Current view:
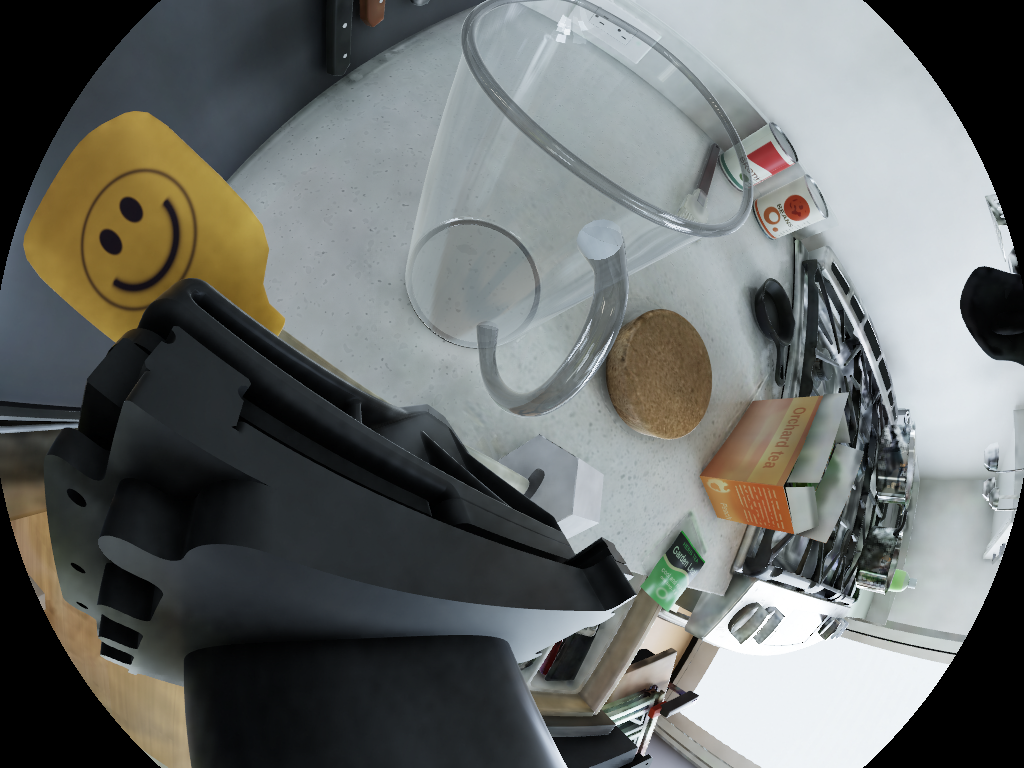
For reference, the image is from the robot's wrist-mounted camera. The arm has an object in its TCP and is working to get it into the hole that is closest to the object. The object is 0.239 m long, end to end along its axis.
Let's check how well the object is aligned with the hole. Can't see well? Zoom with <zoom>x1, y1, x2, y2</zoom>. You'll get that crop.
<zoom>480, 440, 580, 540</zoom>
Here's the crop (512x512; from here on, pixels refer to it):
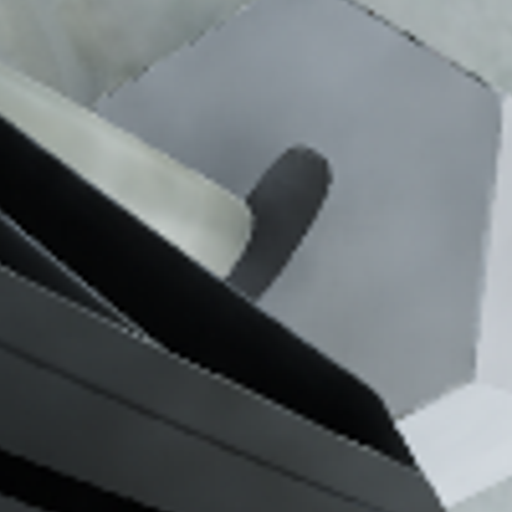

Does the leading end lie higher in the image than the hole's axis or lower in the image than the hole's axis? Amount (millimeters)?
7 mm lower

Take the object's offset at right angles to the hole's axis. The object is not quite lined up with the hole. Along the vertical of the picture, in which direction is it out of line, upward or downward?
Downward

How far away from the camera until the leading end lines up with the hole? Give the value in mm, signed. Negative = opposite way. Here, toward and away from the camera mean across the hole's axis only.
1

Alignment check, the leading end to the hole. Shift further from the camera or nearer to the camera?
further
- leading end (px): (207, 273)
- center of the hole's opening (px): (266, 230)
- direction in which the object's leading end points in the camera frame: [0.50, 0.49, 0.71]
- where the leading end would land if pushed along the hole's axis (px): (253, 290)
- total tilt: 4°
